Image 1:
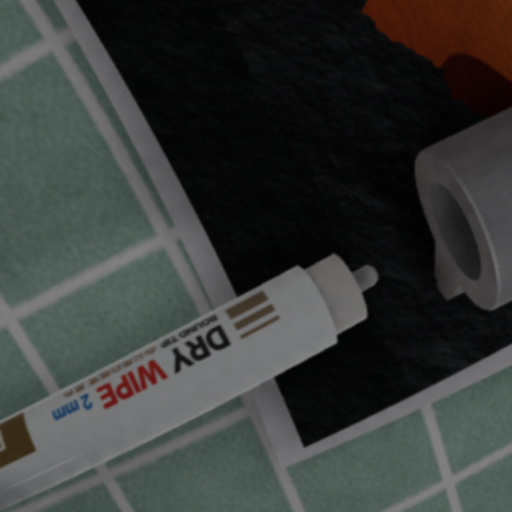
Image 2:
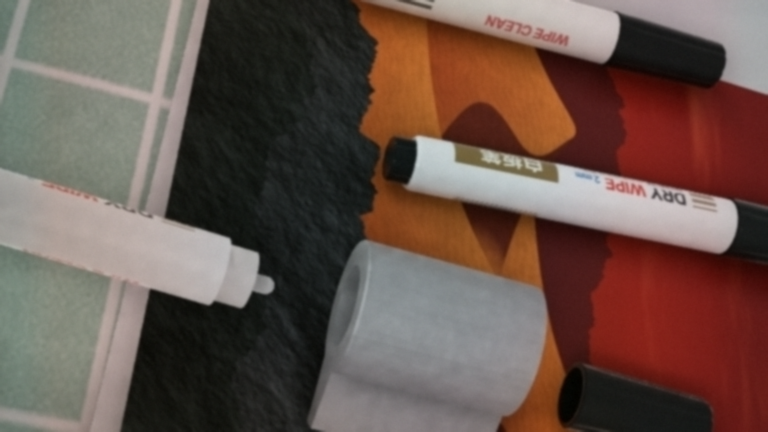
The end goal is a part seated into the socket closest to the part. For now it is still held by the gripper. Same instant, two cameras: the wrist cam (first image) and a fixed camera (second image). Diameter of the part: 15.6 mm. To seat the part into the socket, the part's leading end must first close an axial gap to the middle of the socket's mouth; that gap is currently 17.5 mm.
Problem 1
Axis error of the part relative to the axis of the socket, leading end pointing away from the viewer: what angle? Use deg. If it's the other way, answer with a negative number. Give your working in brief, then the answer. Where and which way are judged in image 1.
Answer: If it were straight, the part would be seen about 79° from end-on
It's seen about 74° from end-on
Its back end leans 79 - 74 = 5° toward the viewer, so its leading end points away from the viewer
Answer: +5

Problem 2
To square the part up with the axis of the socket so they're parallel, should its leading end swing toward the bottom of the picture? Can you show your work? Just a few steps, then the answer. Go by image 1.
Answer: Leading end at [376, 271]
50 mm back along its center line: [139, 397]
If it were straight, that would be at [133, 381]
The difference has a component of 16.9 px toward the bottom of the picture
At about 5.44 px/mm, that's 16.9 / 5.44 = 3.1 mm
Its back end leans asin(3.1 / 50) = 4° that way, so its leading end points toward the top of the picture
Answer: yes

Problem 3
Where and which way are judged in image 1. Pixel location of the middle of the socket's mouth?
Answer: [455, 231]

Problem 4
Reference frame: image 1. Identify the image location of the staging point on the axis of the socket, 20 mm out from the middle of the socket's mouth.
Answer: [363, 275]

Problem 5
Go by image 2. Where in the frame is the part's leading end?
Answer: [273, 287]

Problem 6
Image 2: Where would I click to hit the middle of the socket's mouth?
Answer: [346, 305]

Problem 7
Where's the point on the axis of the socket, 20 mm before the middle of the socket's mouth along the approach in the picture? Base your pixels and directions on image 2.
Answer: [263, 283]

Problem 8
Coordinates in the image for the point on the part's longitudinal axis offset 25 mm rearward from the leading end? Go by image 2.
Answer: [168, 256]

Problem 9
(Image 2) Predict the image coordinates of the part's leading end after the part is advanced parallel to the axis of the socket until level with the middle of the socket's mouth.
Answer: [346, 306]

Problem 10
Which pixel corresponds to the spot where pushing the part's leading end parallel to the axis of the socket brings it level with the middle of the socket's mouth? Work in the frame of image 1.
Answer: [455, 233]

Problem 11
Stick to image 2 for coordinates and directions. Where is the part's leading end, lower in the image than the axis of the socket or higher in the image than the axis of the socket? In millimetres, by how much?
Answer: 0.3 mm lower
